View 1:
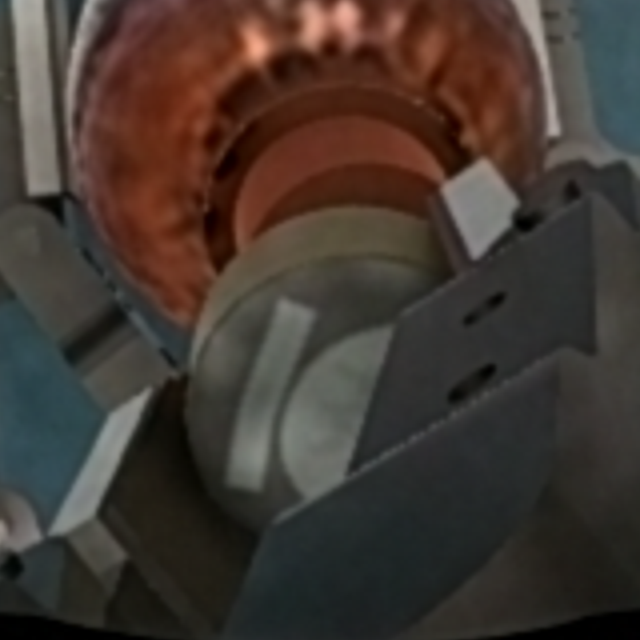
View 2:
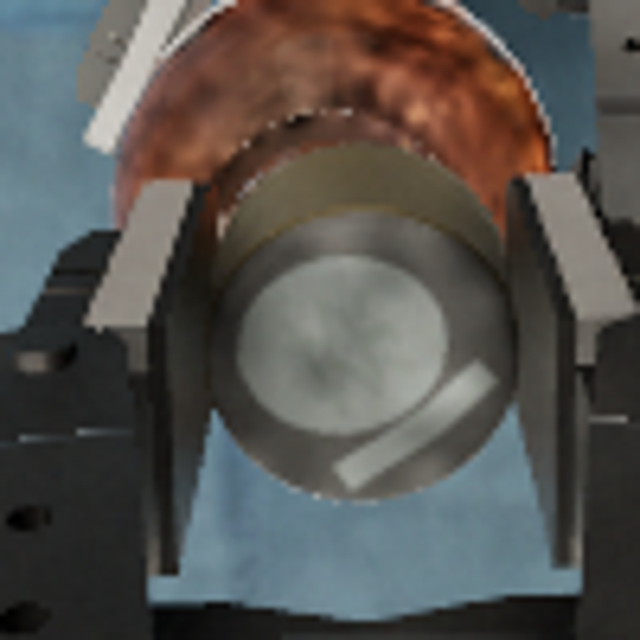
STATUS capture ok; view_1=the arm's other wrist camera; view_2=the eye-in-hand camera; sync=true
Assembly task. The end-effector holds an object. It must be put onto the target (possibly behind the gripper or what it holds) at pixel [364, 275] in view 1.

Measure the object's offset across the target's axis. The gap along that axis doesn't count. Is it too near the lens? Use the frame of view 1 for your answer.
No
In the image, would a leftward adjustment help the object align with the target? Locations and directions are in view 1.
No
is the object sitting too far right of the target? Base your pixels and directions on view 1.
no
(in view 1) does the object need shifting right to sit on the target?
yes
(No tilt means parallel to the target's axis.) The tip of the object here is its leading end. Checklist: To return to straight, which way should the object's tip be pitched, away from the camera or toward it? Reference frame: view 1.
The tip should be pitched 10.5° toward the camera.
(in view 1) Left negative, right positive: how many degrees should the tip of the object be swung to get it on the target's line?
-3.9°
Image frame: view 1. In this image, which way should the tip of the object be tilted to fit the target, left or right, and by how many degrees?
Left, 3.9 degrees
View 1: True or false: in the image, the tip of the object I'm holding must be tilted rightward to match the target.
False
